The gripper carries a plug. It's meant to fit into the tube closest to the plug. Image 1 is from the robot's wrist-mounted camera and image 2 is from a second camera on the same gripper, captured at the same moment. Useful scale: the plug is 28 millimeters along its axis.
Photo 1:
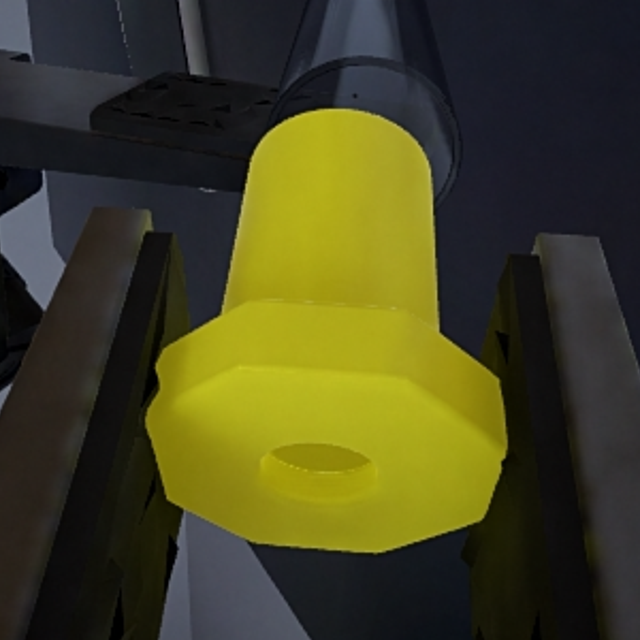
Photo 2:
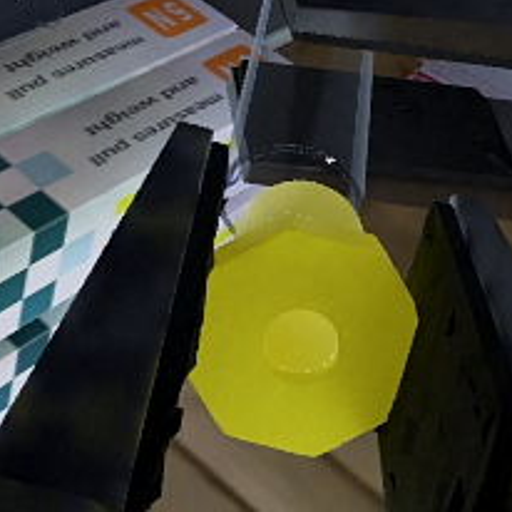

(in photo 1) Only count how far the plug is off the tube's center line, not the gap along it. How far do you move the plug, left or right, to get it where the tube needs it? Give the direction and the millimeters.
1.9 mm right
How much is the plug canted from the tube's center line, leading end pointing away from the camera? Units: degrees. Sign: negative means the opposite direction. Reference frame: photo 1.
-20
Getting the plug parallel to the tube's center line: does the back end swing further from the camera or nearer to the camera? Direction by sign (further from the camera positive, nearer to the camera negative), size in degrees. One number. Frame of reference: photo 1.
-20
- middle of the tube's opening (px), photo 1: (361, 154)
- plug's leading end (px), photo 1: (339, 176)
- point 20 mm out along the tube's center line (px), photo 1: (359, 254)
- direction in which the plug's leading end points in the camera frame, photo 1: [0.08, -0.70, 0.71]
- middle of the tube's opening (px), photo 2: (289, 206)
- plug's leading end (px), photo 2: (299, 241)
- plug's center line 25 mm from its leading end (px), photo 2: (300, 331)
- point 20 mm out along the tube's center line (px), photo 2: (272, 319)
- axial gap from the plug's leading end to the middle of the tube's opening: 5.8 mm
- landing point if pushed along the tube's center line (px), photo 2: (303, 210)
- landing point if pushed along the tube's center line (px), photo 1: (341, 152)
